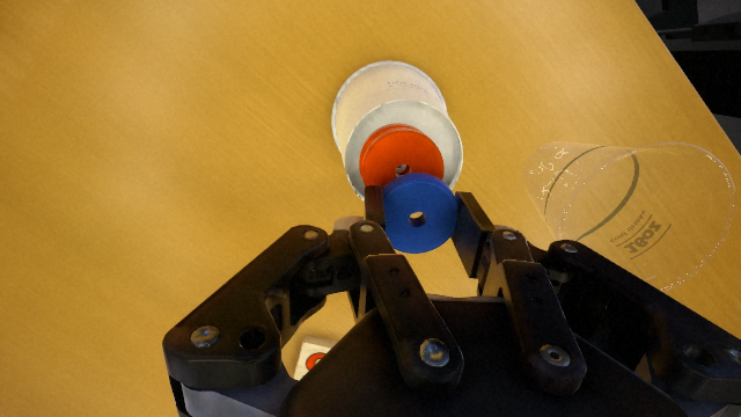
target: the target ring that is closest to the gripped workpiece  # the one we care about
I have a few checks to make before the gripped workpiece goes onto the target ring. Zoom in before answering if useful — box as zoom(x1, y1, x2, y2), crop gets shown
zoom(270, 60, 530, 320)
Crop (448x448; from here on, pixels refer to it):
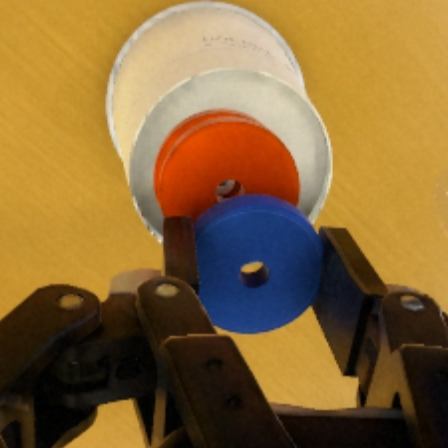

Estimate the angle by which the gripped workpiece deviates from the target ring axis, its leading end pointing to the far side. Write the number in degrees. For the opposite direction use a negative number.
-5

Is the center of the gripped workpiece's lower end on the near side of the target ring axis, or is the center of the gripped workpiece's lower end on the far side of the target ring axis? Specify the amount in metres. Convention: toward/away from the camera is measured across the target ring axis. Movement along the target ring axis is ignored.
Far side, 0.018 m

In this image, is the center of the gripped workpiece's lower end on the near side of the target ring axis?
No
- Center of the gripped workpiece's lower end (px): [249, 257]
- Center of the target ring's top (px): [230, 194]
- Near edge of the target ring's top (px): [207, 127]
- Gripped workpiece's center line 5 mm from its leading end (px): [251, 266]
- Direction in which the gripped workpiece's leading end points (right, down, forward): [-0.03, -0.45, 0.89]
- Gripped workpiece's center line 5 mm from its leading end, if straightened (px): [251, 264]
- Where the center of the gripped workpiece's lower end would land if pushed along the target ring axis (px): [247, 253]
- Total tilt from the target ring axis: 5°
